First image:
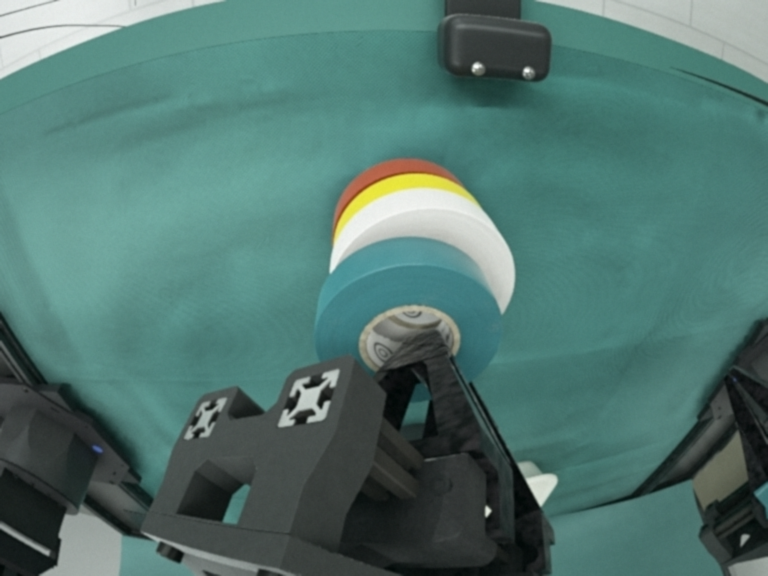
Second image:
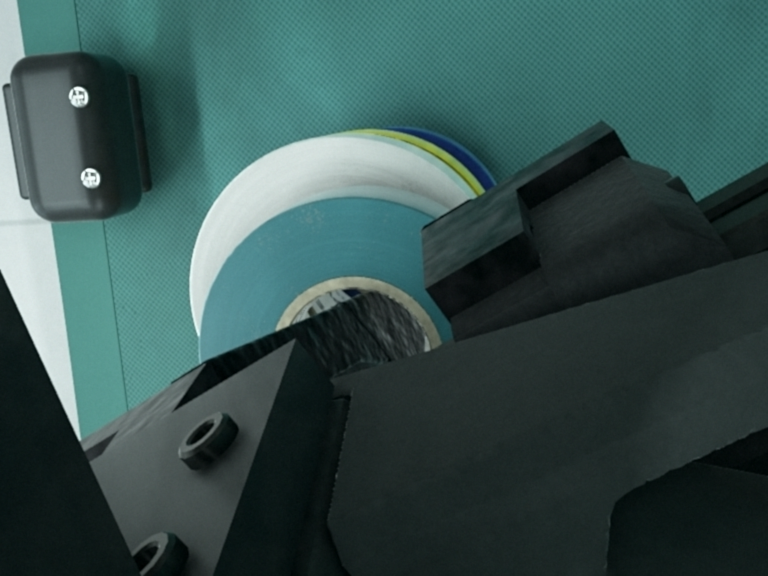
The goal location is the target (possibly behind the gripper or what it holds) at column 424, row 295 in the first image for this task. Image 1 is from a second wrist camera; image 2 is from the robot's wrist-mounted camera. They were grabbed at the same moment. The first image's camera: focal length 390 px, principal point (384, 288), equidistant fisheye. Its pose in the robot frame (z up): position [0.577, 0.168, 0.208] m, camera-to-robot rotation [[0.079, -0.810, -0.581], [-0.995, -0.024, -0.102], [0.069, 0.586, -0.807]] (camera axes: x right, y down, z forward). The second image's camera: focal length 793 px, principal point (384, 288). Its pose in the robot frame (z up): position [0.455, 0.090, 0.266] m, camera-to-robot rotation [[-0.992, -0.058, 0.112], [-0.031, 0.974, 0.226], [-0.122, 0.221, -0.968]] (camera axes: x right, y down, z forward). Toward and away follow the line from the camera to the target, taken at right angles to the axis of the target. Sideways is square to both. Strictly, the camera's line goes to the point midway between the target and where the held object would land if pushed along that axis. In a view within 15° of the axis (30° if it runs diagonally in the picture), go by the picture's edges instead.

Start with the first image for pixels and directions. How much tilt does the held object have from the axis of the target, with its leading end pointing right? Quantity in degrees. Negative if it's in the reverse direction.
1
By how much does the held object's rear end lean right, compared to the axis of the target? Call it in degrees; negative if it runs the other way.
-1
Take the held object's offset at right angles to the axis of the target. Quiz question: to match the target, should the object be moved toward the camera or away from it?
Toward it
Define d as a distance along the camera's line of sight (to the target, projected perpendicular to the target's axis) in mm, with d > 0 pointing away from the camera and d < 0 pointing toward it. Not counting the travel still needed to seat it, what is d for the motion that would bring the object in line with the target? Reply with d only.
-4.5
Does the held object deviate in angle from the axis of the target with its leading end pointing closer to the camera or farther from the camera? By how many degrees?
farther, 1°
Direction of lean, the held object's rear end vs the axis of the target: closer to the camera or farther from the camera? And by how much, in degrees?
closer, 1°
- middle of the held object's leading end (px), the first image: (405, 313)
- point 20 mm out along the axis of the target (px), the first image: (432, 328)
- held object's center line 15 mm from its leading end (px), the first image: (409, 338)
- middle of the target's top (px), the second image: (344, 299)
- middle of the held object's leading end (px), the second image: (369, 334)
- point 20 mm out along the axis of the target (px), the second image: (328, 321)
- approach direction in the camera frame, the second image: [0.12, -0.22, 0.97]
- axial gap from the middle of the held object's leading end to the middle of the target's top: 3.3 mm
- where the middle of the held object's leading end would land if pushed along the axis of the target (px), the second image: (371, 330)
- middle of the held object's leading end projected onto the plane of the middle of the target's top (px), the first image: (404, 308)
